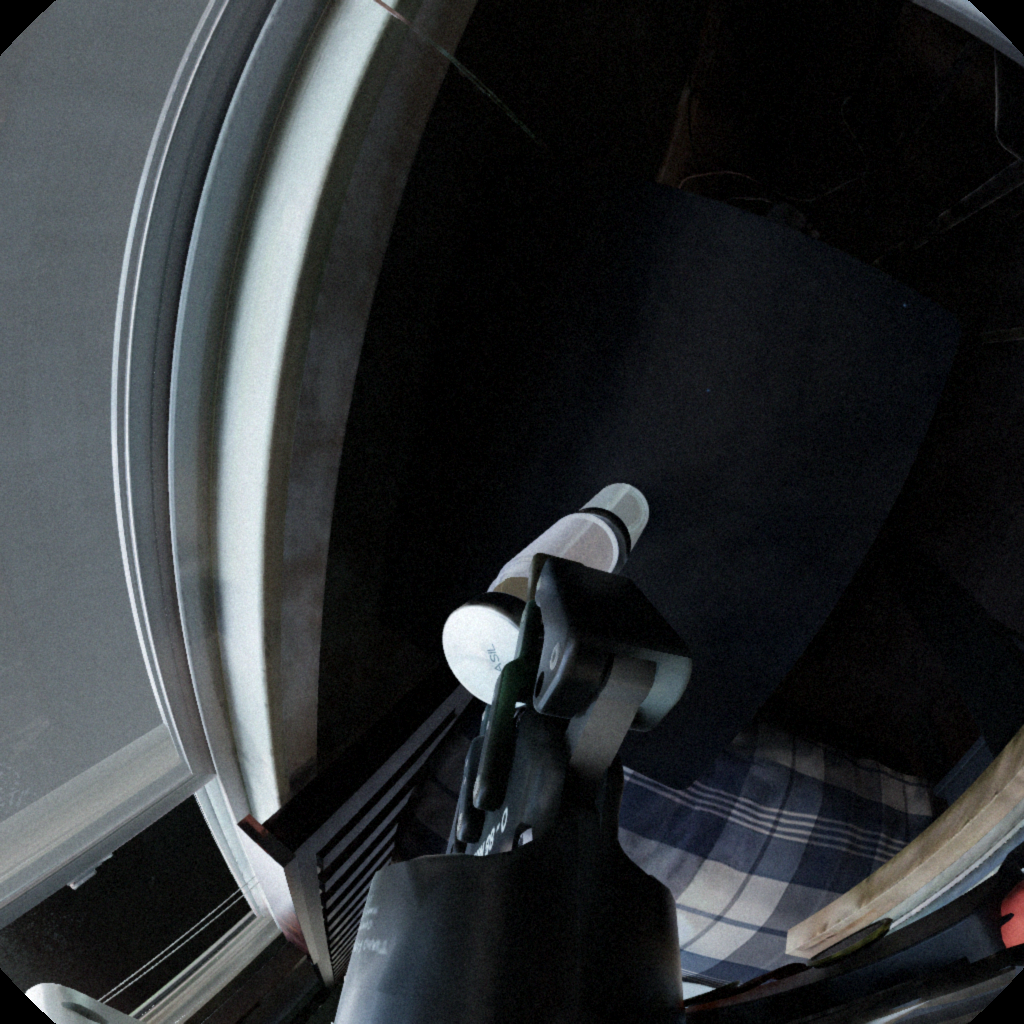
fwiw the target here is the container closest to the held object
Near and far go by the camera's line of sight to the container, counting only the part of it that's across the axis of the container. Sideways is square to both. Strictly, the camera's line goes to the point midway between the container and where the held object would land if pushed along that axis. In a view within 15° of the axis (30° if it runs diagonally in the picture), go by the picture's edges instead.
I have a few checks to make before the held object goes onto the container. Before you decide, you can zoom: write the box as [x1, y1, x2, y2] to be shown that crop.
[420, 550, 610, 740]
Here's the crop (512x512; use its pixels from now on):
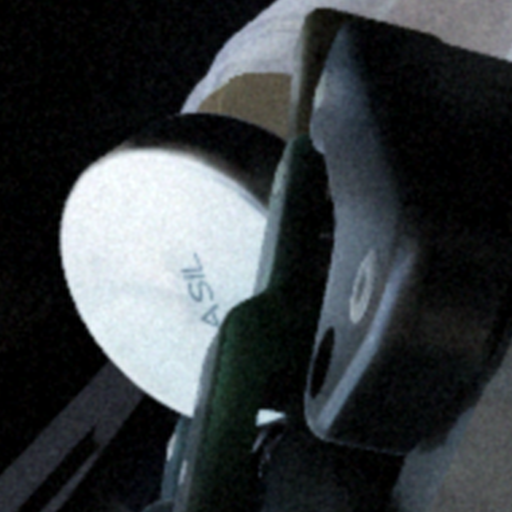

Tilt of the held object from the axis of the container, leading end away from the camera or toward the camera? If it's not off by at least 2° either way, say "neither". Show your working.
If it were straight, the held object would be seen about 40° from end-on
It's seen about 45° from end-on
Its rear end leans 45 - 40 = 5° away from the camera, so its leading end points toward the camera
So: toward

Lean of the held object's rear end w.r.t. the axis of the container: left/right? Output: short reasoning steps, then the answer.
Leading end at (238, 251)
10 mm back along its center line: (200, 285)
If it were straight, that would be at (207, 287)
The difference has a component of 6.5 px left
At about 7.36 px/mm, that's 6.5 / 7.36 = 0.9 mm
Its rear end leans asin(0.9 / 10) = 5° that way, so its leading end points right
So: left
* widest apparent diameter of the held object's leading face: 308 px
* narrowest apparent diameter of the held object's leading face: 221 px
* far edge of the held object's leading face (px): (170, 327)
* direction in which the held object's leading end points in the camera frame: [0.52, -0.26, 0.82]
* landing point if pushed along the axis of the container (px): (303, 176)
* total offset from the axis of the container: 3.5 mm
